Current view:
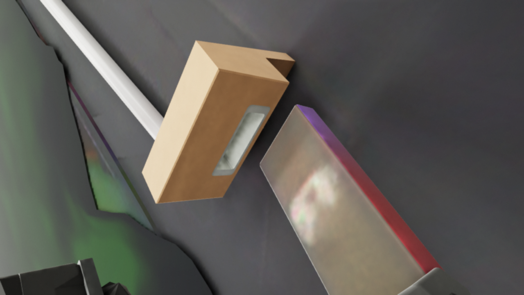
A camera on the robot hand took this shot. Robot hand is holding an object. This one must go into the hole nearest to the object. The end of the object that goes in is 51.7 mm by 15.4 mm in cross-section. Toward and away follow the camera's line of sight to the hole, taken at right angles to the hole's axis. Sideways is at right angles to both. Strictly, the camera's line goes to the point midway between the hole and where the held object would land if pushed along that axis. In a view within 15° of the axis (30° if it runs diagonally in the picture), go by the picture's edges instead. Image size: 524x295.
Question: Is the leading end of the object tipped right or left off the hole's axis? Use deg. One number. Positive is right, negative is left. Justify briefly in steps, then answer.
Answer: Leading end at [284, 136]
50 mm back along its center line: [320, 191]
If it were straight, that would be at [330, 192]
The difference has a component of 8.6 px left
At about 1.75 px/mm, that's 8.6 / 1.75 = 4.9 mm
Its back end leans asin(4.9 / 50) = 6° that way, so its leading end points right
Answer: 6
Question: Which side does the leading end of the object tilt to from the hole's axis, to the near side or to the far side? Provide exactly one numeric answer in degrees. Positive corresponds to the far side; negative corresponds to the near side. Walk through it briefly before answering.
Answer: If it were straight, the object would be seen about 57° from end-on
It's seen about 48° from end-on
Its back end leans 57 - 48 = 9° to the near side, so its leading end points to the far side
Answer: 9
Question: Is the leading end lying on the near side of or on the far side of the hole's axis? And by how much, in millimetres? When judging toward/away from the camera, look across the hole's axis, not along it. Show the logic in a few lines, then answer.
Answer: Leading end at [284, 136], hole at [240, 142]
Gap along the axis ≈ 22.1 mm
Pushed straight in, it lands at [267, 116]
Its miss has a component of 4.1 px to the near side
Scale that way ≈ 0.87 px/mm
Offset = 4.1 / 0.87 = 4.7 mm
Answer: near side, 4.7 mm
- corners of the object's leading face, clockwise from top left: [295, 102], [313, 107], [275, 166], [258, 163]
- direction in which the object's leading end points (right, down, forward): [-0.36, -0.64, 0.68]
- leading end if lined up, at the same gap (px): [255, 164]
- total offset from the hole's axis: 27.0 mm
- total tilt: 10°
